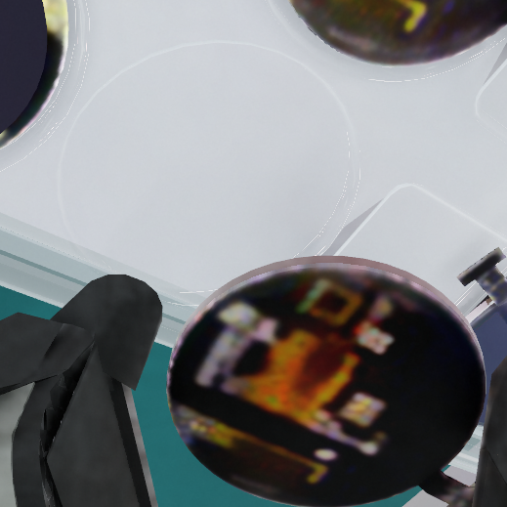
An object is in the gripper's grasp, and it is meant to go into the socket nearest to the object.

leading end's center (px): (326, 387)
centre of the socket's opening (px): (214, 189)
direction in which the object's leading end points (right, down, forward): [-0.01, -0.64, 0.77]
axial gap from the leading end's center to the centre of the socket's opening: 37 mm
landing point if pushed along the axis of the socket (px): (267, 234)
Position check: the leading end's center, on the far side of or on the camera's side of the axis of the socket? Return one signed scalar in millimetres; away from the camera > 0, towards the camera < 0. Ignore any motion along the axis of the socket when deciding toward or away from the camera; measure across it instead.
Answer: 13
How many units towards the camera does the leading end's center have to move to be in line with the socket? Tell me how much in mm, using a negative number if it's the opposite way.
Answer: 13
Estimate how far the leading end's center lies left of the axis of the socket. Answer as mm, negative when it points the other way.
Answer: -6
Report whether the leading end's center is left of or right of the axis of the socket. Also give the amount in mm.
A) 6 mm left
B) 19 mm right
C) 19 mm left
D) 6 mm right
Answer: D
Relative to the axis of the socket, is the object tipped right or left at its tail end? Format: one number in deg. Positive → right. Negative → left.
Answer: -13
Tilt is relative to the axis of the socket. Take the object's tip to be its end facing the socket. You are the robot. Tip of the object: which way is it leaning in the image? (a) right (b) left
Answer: a
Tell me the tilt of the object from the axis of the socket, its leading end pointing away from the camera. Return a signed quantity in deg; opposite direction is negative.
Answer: 11
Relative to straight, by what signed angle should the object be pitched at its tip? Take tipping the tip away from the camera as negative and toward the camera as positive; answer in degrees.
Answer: +11°
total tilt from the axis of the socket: 17°
